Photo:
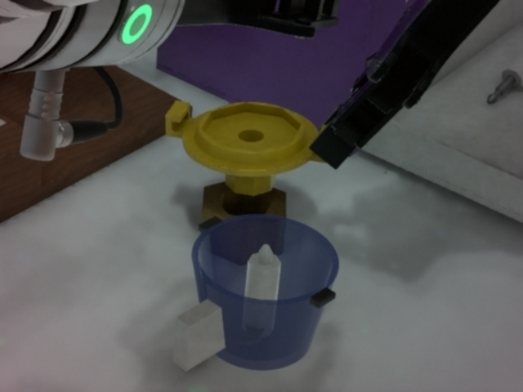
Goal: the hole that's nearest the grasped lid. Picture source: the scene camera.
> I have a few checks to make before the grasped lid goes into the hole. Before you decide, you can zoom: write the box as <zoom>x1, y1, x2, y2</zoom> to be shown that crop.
<zoom>160, 90, 310, 240</zoom>
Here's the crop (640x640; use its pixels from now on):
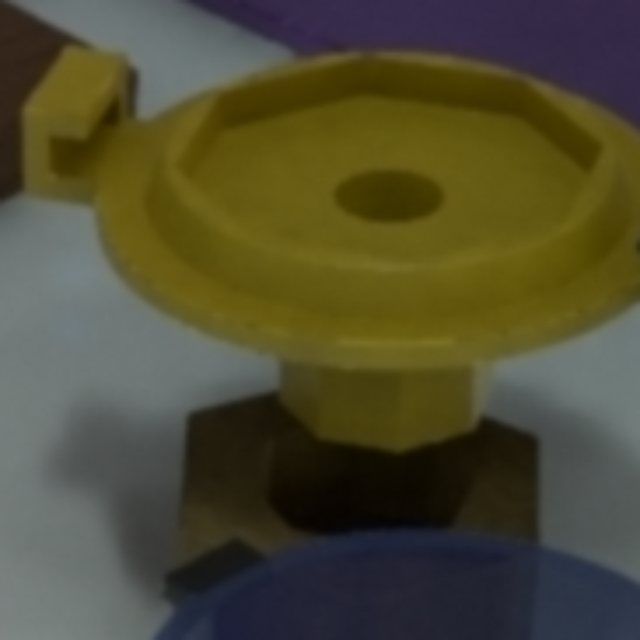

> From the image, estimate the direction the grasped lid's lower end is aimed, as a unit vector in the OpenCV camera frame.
[-0.02, 0.85, 0.52]

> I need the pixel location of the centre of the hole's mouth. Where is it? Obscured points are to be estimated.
(362,480)

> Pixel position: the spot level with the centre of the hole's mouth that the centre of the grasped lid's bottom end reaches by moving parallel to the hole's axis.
(384,416)

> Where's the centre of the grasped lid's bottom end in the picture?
(386,396)

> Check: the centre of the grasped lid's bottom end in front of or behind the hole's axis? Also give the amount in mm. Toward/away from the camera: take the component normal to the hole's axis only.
14 mm behind

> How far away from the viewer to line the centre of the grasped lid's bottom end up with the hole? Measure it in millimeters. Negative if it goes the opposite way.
-14

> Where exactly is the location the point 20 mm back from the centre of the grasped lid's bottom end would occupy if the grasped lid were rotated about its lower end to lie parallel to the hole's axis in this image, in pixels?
(399,258)

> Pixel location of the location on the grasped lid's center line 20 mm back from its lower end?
(388,252)

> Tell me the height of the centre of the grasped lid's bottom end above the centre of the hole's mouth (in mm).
3

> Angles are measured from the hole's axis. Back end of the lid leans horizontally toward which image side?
Left

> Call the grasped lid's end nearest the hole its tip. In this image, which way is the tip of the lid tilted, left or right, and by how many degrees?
Right, 3.8 degrees

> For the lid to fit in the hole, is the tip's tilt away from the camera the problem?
No
